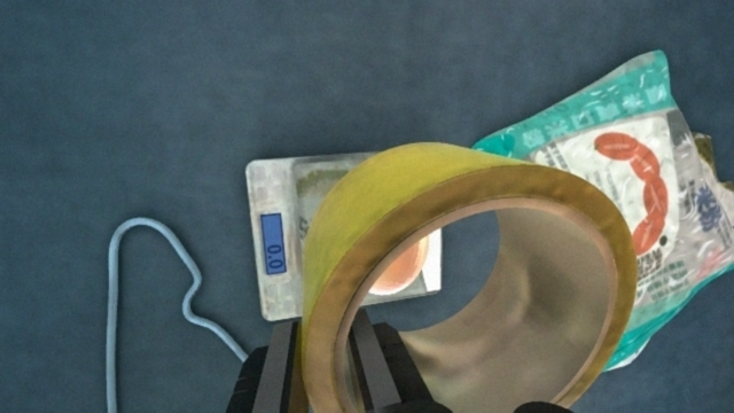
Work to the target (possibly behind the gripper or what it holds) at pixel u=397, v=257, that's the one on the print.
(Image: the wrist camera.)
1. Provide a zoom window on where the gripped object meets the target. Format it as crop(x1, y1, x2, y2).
crop(190, 13, 590, 413)
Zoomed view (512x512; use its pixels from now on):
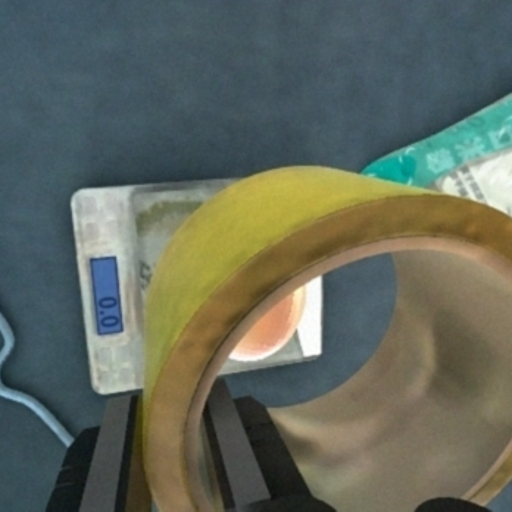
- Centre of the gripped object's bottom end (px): (292, 312)
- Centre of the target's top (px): (265, 313)
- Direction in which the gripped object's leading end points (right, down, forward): [-0.20, -0.31, 0.93]
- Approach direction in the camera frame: [-0.20, -0.15, 0.97]
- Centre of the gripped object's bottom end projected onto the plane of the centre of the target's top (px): (278, 300)
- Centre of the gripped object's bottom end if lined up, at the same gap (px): (277, 327)
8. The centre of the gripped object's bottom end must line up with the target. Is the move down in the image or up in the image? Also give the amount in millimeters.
Down, 4.9 mm
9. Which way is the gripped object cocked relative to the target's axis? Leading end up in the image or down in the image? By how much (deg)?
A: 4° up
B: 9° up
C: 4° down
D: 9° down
B
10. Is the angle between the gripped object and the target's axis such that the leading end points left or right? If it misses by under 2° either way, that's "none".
none
